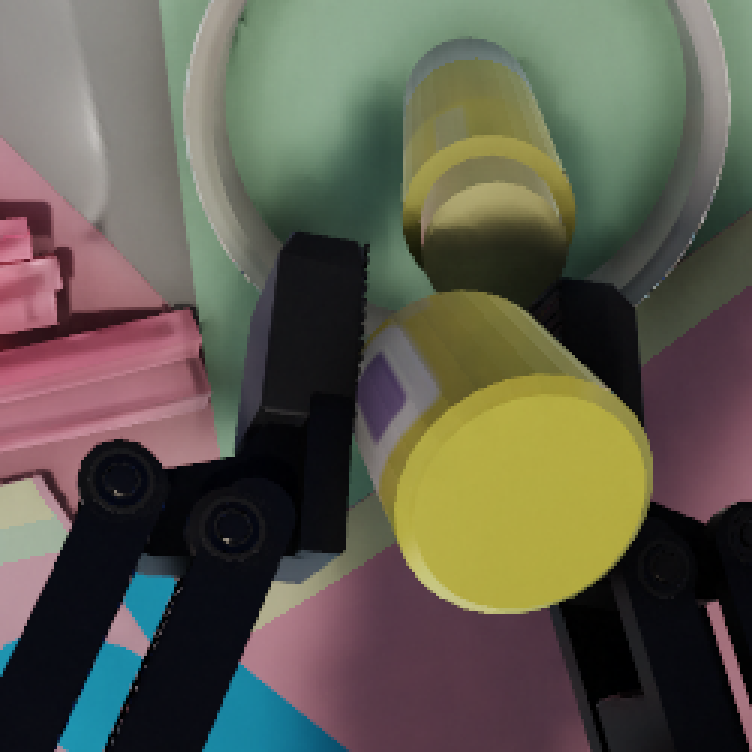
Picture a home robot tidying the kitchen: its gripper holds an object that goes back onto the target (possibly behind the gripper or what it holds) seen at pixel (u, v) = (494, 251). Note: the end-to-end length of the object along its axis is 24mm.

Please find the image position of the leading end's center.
(455, 394)
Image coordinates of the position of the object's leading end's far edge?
(469, 489)
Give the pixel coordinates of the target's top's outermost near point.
(487, 182)
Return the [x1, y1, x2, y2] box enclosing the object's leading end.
[347, 290, 558, 492]
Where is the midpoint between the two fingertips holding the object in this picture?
(442, 265)
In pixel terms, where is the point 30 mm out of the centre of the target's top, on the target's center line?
(518, 385)
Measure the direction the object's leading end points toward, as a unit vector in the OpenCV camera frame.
[-0.20, -0.10, 0.97]
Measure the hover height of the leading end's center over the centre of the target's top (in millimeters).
22.2
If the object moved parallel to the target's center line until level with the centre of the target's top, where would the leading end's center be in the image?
(448, 295)
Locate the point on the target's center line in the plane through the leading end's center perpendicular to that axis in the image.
(511, 344)
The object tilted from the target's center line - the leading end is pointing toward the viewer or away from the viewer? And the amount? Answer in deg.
6.9° away
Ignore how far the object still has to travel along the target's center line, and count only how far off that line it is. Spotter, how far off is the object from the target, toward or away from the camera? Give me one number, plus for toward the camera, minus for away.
-4.7 mm
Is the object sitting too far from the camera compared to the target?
Yes
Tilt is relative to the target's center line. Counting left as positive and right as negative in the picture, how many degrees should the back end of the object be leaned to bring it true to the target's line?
13.1°
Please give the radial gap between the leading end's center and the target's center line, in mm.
7.4
